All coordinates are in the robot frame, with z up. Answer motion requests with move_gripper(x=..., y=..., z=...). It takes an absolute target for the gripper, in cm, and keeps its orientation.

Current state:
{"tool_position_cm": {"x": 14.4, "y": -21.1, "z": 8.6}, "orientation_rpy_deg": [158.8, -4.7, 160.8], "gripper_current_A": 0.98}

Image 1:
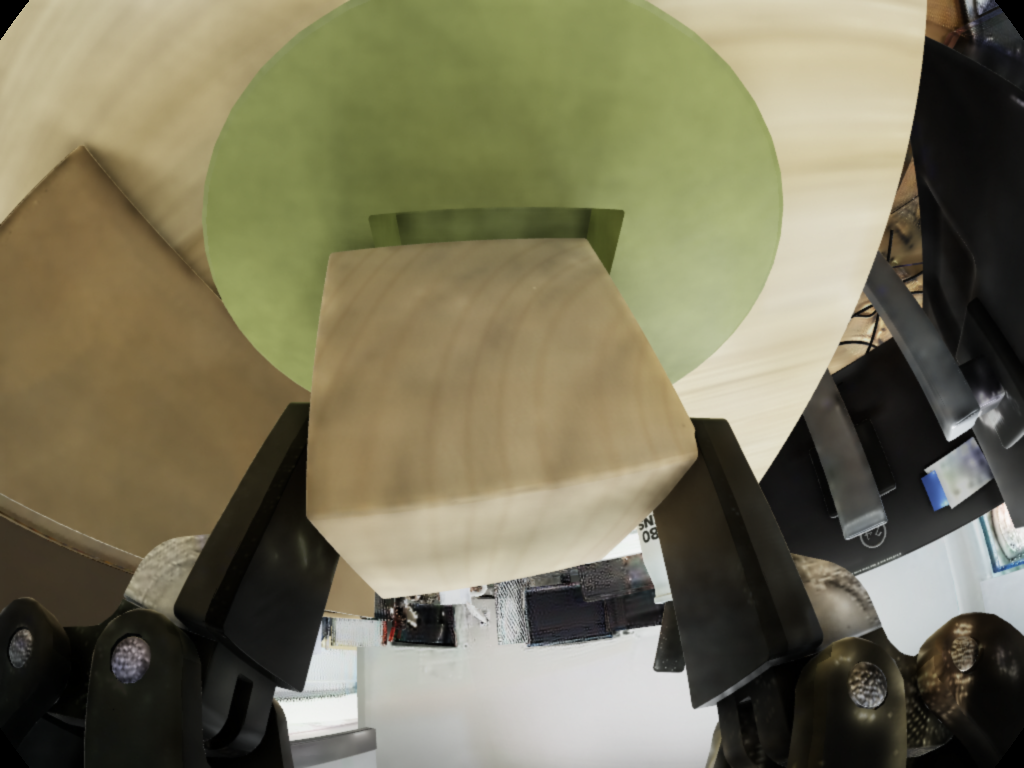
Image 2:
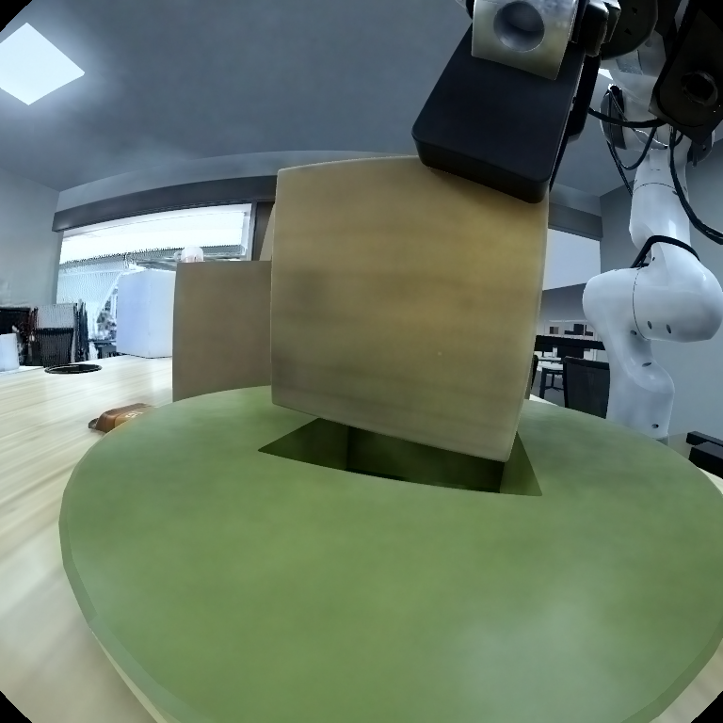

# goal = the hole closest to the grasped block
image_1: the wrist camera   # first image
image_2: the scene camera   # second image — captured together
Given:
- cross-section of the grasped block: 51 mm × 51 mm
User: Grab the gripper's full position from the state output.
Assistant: {"x": 14.4, "y": -21.1, "z": 8.6}
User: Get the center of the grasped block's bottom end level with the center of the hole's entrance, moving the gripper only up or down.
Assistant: move_gripper(x=14.4, y=-21.1, z=7.8)
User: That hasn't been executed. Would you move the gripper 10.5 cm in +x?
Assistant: move_gripper(x=24.9, y=-21.1, z=8.6)
